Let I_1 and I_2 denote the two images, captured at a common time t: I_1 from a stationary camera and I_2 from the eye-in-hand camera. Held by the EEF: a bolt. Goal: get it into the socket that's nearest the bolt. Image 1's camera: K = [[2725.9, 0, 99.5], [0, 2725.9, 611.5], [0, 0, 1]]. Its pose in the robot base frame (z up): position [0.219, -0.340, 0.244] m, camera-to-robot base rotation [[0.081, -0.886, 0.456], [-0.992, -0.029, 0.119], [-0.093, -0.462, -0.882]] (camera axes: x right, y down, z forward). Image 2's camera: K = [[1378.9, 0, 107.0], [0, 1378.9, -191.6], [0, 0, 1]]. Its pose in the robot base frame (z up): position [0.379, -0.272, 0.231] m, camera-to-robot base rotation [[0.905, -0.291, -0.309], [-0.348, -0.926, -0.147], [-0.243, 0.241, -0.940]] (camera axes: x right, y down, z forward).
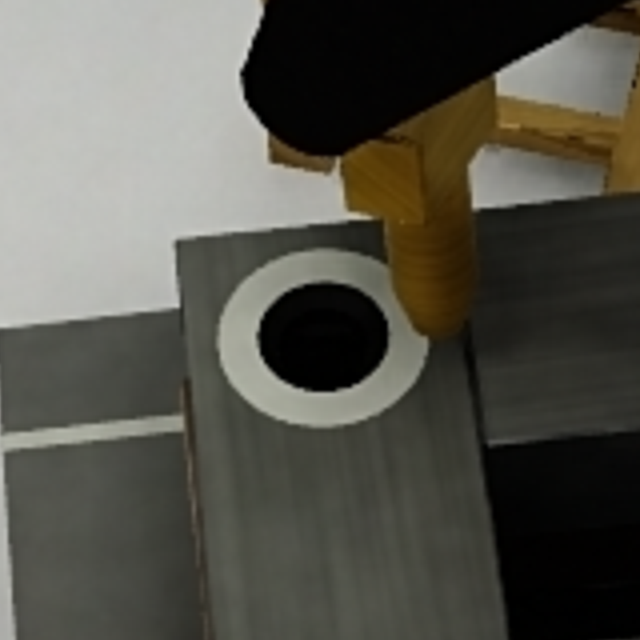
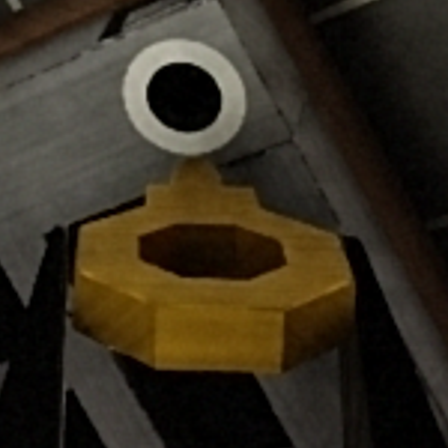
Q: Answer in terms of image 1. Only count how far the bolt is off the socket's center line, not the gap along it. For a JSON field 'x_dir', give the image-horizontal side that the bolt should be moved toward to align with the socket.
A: left
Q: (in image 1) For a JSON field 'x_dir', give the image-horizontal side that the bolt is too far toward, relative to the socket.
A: right
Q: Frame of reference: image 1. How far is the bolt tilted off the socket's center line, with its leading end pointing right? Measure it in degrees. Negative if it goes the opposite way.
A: 5
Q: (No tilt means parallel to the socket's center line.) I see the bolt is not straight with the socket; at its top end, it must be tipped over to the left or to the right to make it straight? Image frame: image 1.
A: It must be tipped to the right.
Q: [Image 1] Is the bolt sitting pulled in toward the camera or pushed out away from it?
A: Pulled in toward the camera, 1.3 mm.
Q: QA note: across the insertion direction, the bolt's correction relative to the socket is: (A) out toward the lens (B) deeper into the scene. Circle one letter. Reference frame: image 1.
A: B
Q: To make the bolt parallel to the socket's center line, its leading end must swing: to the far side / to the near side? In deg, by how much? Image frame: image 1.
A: 16° to the far side
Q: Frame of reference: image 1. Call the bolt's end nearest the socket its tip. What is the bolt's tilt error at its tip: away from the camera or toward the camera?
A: The tip is off by 16° toward the camera.
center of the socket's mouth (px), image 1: (323, 336)
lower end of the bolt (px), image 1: (438, 324)
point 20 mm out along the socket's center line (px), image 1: (317, 166)
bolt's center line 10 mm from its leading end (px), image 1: (427, 209)
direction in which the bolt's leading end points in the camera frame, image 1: [0.16, 0.69, 0.70]
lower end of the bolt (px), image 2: (194, 172)
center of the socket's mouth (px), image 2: (184, 97)
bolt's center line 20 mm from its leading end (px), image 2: (203, 233)
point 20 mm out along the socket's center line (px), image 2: (148, 179)
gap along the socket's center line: 3.4 mm
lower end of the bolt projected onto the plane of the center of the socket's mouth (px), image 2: (199, 159)
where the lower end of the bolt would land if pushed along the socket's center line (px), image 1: (438, 350)
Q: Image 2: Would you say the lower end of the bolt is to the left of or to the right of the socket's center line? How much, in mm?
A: 4.5 mm right
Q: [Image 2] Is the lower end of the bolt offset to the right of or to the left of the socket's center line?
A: right
